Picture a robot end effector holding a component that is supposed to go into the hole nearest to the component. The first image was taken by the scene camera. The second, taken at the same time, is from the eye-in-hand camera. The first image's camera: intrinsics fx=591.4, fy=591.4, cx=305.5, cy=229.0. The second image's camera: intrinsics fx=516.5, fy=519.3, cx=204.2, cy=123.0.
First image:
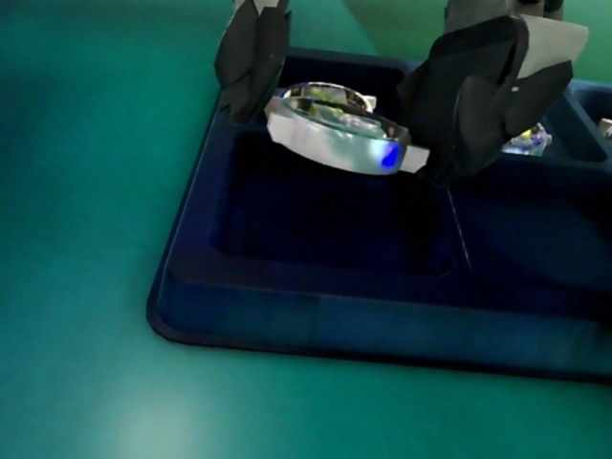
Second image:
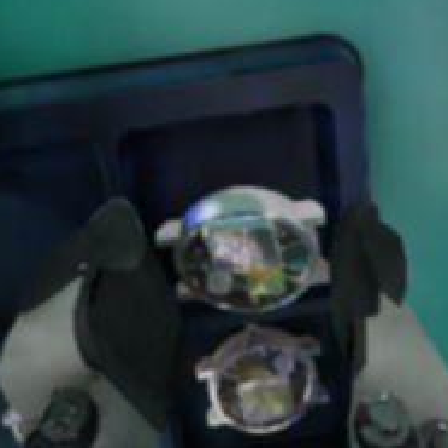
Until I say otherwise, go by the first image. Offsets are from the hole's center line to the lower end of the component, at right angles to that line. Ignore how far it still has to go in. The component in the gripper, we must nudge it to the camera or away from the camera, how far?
Away from the camera, 1 mm.
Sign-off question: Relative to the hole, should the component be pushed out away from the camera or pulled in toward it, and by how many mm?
Out away from the camera, 1 mm
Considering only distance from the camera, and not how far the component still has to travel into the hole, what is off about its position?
It is too close to the camera
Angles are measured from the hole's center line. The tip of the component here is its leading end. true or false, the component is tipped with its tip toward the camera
true
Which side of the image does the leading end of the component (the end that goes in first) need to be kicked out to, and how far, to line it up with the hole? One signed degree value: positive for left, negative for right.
-7°
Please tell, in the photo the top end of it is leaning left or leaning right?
right
